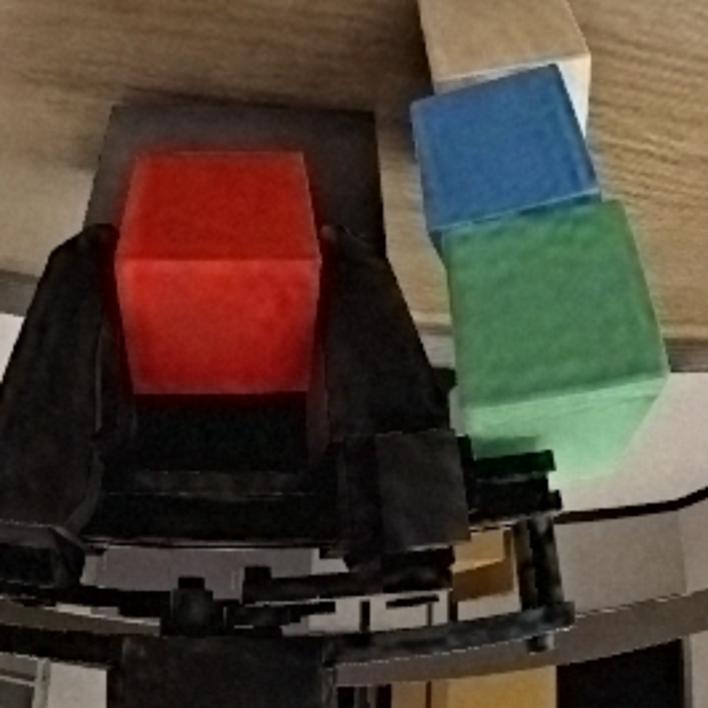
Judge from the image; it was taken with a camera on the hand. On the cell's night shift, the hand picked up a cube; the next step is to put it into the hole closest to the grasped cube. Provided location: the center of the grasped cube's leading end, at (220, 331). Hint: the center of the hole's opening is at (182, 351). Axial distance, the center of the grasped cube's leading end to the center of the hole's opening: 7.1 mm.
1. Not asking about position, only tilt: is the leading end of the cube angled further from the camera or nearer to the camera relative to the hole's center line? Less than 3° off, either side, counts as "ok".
nearer
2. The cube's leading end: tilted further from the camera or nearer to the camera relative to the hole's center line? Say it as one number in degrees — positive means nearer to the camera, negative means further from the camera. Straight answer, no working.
+19
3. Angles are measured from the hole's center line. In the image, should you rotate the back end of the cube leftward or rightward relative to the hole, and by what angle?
Leftward, 4°
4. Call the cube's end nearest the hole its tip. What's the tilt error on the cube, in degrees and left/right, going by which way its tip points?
4° left
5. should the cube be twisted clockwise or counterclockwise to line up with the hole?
clockwise
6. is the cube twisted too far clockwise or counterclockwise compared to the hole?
counterclockwise
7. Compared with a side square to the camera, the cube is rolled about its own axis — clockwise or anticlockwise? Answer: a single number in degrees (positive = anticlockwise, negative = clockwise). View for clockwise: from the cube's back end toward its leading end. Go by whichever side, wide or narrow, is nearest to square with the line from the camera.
-3
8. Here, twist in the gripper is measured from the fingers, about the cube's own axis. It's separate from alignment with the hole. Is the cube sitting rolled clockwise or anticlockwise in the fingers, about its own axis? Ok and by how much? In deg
0°
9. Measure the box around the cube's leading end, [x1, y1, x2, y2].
[129, 276, 310, 395]
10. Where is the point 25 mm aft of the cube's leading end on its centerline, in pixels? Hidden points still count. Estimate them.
(214, 220)
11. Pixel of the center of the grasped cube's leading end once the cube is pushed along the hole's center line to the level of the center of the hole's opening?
(222, 347)
